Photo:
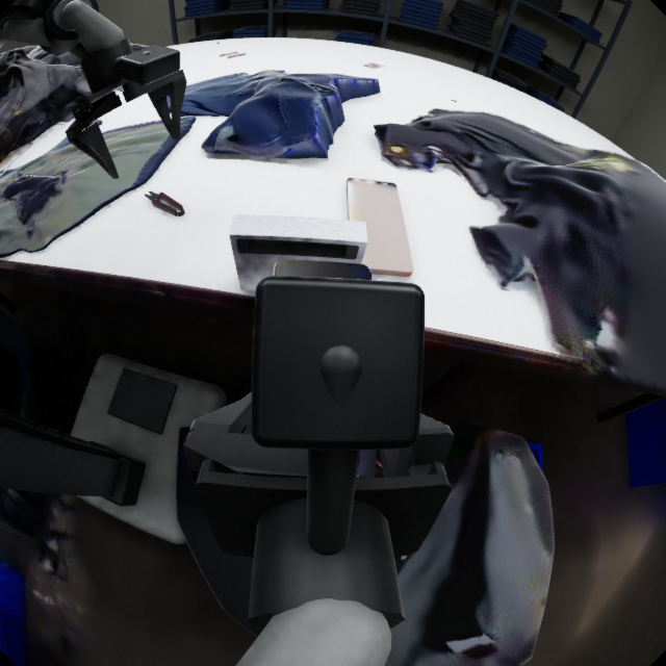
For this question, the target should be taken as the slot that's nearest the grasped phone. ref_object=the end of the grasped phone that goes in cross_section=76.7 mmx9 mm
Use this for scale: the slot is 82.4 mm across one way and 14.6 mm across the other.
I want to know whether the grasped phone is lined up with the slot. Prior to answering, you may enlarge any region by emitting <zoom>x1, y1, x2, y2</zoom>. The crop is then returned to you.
<zoom>190, 60, 480, 350</zoom>
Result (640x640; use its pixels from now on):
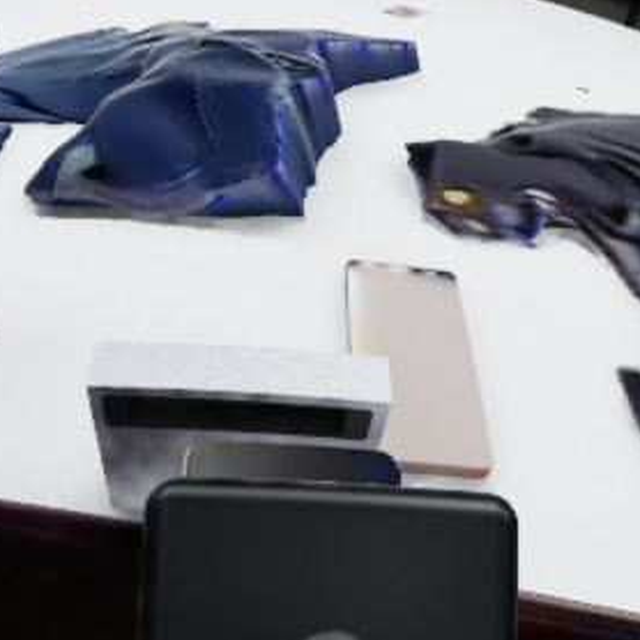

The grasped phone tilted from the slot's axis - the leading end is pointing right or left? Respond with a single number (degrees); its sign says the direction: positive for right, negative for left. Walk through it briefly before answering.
Leading end at (293, 449)
10 mm back along its center line: (292, 473)
If it were straight, that would be at (293, 471)
The difference has a component of 0.1 px left
At about 2.84 px/mm, that's 0.1 / 2.84 = 0.0 mm
Its rear end leans asin(0.0 / 10) = 0° that way
Answer: 0

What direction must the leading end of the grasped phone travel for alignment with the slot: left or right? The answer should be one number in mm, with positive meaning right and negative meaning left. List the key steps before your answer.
Leading end at (293, 449), slot at (236, 416)
Gap along the axis ≈ 15.5 mm
Pushed straight in, it lands at (294, 417)
Its miss has a component of 58.3 px right
Scale that way ≈ 2.68 px/mm
Offset = 58.3 / 2.68 = 21.8 mm
Answer: -21.8

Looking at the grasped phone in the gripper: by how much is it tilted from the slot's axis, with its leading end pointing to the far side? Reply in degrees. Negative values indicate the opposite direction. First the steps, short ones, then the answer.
If it were straight, the grasped phone would be seen about 50° from end-on
It's seen about 58° from end-on
Its rear end leans 58 - 50 = 8° to the far side, so its leading end points to the near side
Answer: -8
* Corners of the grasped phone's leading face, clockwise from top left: (192, 437), (395, 450), (390, 462), (193, 450)
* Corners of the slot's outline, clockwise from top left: (125, 398), (348, 411), (342, 436), (129, 424)
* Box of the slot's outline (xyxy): [125, 398, 348, 436]
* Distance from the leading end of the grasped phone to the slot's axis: 21.7 mm
